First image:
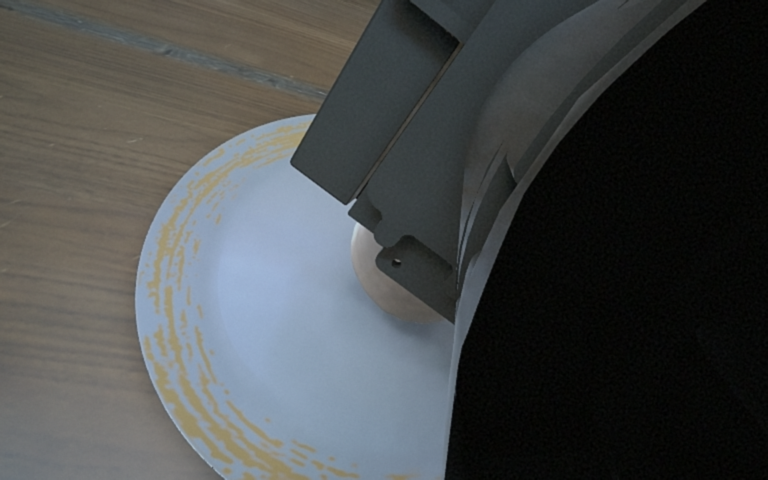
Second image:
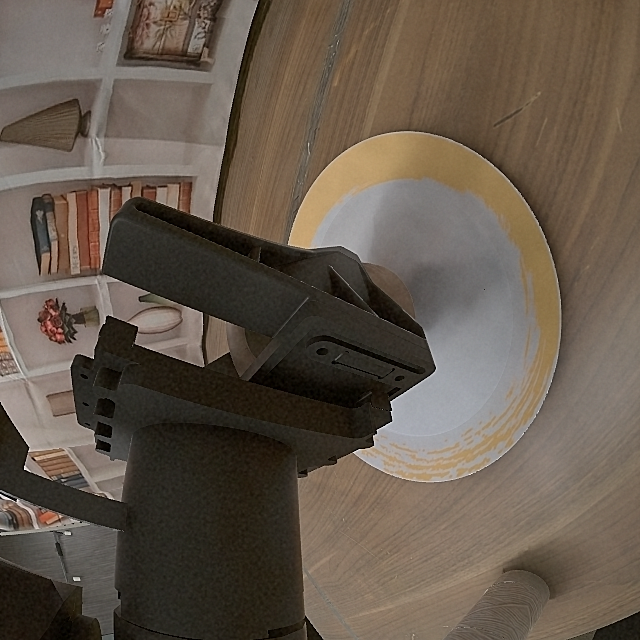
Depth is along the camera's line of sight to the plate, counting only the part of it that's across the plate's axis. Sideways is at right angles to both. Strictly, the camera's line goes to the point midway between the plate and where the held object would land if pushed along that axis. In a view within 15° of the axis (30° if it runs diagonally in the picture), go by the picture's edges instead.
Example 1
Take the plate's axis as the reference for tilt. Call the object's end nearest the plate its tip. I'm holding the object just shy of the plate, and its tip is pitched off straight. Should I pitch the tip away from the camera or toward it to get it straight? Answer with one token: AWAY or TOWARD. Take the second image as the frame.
TOWARD

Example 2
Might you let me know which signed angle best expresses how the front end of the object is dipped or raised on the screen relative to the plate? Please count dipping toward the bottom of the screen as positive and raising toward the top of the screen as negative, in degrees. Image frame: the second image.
+2.3°

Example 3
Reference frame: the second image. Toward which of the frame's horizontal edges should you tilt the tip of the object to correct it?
Toward the top edge

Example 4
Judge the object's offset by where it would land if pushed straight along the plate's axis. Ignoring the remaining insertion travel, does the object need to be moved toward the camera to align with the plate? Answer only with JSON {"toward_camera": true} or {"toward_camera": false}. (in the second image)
{"toward_camera": false}

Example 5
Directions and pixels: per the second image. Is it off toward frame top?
No
